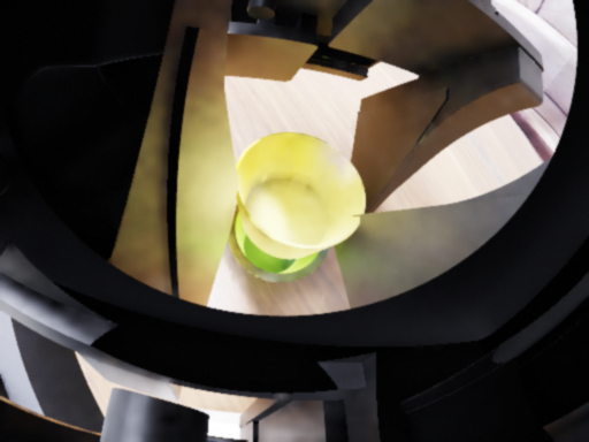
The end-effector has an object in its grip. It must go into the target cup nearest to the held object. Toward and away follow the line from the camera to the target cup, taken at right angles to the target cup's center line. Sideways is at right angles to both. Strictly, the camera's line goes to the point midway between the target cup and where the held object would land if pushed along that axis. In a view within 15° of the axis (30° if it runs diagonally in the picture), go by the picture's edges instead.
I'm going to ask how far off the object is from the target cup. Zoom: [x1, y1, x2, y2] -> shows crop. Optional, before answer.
[200, 160, 350, 310]
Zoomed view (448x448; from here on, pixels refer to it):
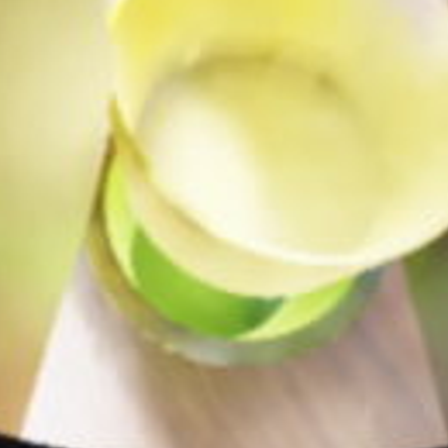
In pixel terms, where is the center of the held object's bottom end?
(258, 165)
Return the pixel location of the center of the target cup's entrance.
(241, 204)
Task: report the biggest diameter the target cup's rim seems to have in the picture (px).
267
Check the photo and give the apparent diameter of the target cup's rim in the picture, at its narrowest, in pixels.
247
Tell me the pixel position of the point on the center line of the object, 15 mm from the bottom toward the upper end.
(284, 118)
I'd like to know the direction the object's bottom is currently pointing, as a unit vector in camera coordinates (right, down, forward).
[-0.26, 0.42, 0.87]
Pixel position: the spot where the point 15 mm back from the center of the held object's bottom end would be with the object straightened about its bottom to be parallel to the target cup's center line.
(280, 123)
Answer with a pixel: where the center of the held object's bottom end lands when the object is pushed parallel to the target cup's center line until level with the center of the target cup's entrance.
(239, 202)
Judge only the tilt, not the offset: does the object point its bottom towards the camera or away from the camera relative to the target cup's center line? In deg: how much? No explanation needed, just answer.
4° towards
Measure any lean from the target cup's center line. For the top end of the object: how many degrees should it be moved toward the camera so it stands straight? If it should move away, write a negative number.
+4°
